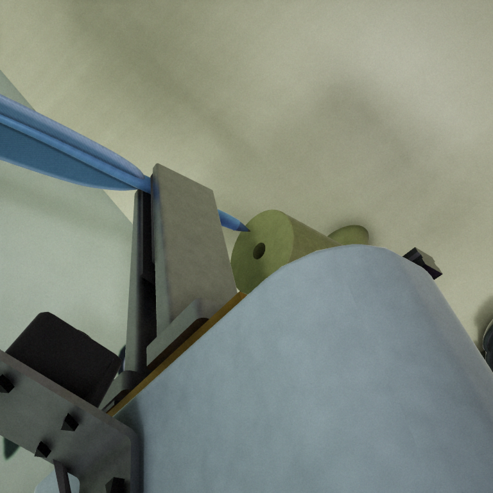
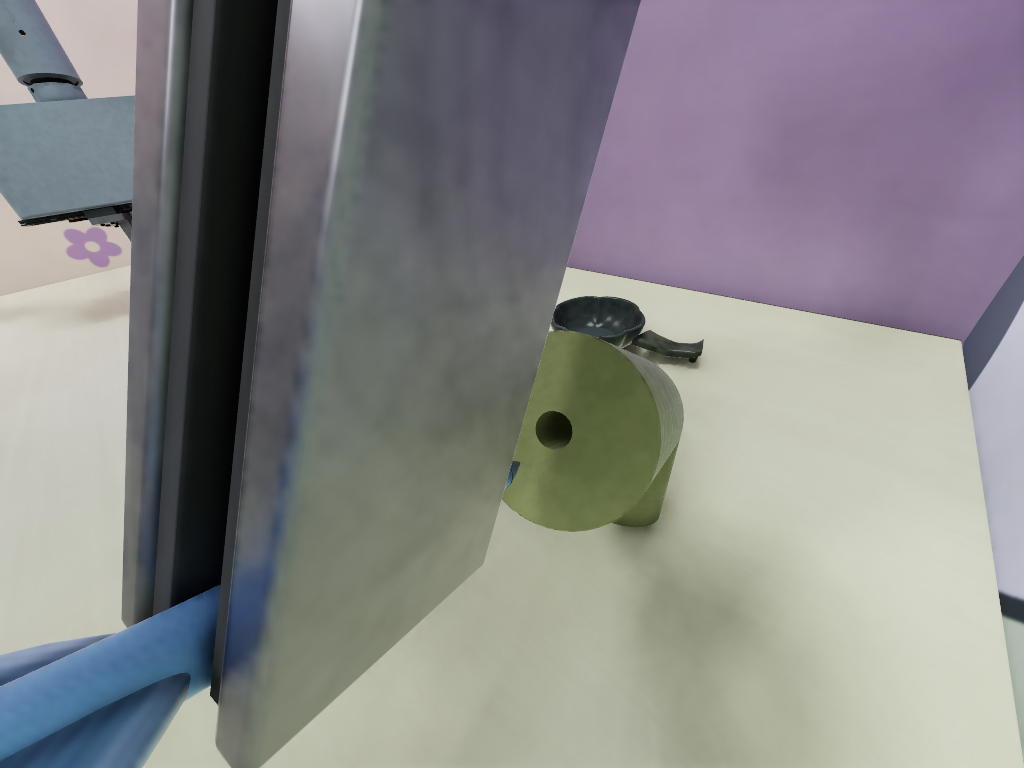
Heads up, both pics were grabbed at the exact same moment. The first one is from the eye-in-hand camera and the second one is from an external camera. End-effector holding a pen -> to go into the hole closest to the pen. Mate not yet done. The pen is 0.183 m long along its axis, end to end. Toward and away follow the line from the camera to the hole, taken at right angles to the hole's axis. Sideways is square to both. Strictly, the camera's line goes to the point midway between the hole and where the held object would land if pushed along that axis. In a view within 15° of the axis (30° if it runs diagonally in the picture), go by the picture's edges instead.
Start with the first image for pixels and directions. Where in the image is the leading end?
(250, 231)
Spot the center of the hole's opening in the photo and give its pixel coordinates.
(259, 250)
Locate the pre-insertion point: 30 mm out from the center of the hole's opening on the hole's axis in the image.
(213, 230)
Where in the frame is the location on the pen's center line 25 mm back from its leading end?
(209, 213)
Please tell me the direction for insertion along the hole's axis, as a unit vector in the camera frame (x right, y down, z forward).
[0.74, 0.33, 0.59]
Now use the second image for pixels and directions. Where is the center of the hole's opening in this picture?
(553, 430)
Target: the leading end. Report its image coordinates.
(519, 462)
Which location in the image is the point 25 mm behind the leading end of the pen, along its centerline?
(452, 502)
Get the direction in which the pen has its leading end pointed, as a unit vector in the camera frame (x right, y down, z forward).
[0.44, -0.05, 0.89]
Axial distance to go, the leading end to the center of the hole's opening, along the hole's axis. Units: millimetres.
6.8 mm
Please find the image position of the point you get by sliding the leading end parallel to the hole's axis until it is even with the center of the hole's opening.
(532, 457)
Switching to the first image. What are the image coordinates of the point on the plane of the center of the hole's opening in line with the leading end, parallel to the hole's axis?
(259, 235)
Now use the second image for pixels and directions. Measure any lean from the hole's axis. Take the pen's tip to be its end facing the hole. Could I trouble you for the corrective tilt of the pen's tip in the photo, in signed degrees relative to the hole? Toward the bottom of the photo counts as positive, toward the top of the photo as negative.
+4.5°
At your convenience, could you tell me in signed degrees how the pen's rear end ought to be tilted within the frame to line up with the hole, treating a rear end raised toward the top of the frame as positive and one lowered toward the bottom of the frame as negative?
+4.5°
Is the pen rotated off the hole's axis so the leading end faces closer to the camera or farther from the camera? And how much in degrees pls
1.3 degrees farther
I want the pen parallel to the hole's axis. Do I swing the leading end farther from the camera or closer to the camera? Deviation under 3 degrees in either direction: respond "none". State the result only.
none
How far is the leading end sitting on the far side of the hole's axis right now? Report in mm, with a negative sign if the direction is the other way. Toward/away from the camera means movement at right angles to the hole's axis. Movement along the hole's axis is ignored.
7.3
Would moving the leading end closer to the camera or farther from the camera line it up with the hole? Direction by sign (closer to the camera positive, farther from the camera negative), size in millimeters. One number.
7.3
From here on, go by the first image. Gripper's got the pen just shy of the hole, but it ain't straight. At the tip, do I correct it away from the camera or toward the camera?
Away
